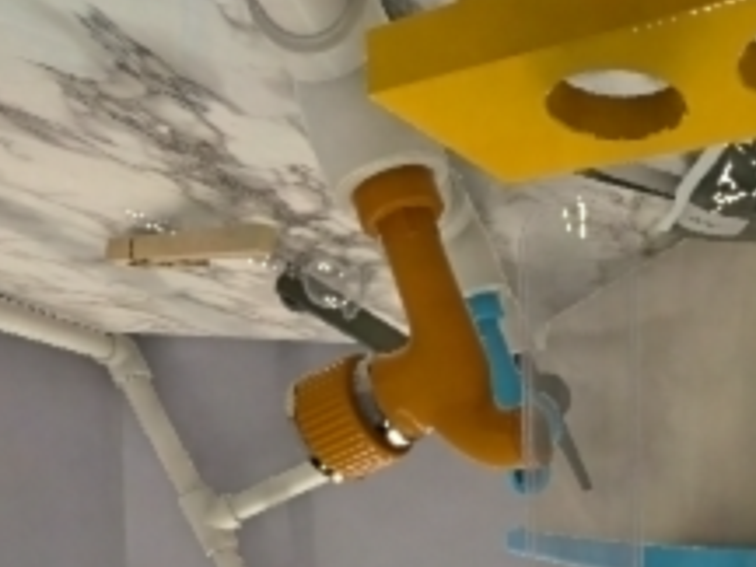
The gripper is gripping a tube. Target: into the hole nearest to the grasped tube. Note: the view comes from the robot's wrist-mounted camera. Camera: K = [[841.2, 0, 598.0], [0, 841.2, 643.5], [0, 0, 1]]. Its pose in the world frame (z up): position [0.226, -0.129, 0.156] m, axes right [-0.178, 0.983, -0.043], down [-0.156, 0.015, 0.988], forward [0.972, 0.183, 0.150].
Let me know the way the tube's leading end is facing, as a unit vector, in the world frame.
[0.05, -0.06, -1.00]

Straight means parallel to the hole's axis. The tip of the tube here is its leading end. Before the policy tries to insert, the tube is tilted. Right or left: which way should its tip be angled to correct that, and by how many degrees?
Right, 3.7 degrees

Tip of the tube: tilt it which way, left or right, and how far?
3.7° to the right

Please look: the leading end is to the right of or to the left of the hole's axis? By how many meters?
0.0058 m left

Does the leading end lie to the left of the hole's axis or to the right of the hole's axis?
Left

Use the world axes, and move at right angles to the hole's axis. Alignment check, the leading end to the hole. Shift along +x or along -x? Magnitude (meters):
0.0015 m -x

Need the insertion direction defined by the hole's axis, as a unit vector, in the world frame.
[0.00, 0.00, -1.00]

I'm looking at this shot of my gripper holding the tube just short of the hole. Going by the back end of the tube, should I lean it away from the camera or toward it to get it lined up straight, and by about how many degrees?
Away from the camera, 2.2°

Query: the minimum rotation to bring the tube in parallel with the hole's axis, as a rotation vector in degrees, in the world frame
[3, 3, 0]

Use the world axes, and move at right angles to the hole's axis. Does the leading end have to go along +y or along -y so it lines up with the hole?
+y

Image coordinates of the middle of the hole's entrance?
(616, 108)

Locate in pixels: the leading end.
(576, 195)

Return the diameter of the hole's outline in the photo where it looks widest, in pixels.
139

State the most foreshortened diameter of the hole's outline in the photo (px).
67

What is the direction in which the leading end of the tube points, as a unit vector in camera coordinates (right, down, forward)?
[-0.02, -0.99, -0.11]

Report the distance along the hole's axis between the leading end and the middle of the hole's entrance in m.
0.0130 m

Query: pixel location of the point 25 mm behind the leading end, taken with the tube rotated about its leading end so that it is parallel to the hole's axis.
(570, 356)

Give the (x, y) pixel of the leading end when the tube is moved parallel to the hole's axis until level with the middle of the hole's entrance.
(579, 108)

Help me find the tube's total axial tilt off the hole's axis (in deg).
4.3
